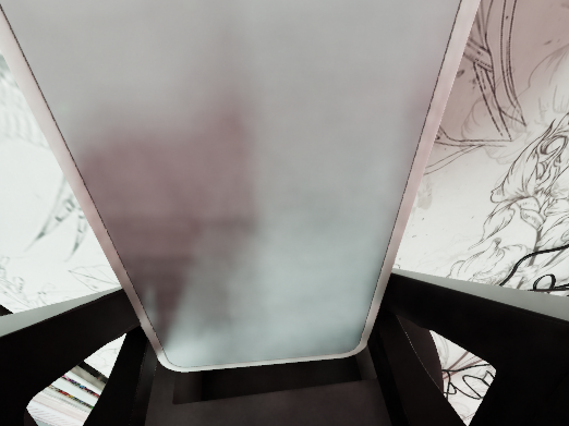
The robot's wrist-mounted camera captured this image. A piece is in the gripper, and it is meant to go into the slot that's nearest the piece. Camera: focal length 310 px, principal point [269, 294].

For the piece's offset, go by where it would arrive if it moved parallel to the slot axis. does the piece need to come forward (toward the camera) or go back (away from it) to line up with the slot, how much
forward, 2.9 mm

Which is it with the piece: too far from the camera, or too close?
Too far from the camera, 2.9 mm.

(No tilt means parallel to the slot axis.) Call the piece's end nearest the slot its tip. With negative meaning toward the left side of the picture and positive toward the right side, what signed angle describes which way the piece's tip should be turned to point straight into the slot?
+9°

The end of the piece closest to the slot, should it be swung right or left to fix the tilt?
It should be swung right.

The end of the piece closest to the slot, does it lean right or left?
It leans left.

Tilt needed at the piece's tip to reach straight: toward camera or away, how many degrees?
Away, 6°

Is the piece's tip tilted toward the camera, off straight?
Yes.

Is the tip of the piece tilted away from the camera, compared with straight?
No
